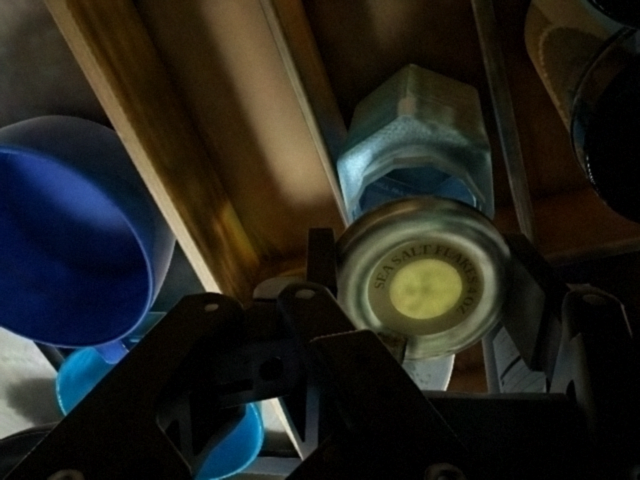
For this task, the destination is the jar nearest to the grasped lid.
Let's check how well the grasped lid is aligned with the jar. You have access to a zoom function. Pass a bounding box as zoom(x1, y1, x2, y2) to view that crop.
zoom(260, 90, 540, 370)
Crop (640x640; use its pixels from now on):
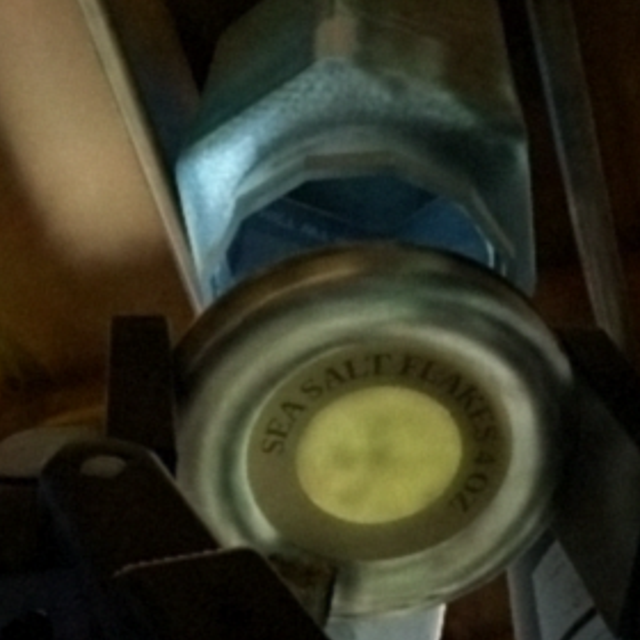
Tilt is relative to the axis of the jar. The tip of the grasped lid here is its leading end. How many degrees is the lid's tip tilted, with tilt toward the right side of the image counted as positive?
-10°
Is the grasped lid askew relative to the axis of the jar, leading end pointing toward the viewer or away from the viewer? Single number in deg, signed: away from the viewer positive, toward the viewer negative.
3
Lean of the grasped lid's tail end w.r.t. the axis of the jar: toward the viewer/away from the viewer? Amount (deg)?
3 deg toward
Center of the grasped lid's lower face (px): [359, 428]
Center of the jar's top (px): [356, 306]
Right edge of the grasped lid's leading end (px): [571, 413]
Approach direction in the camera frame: [0.14, -0.55, 0.82]
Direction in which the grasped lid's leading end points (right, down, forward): [-0.02, -0.50, 0.87]
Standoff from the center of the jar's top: 27.4 mm
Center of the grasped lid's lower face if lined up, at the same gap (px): [355, 427]
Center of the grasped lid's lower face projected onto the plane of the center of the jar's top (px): [359, 307]
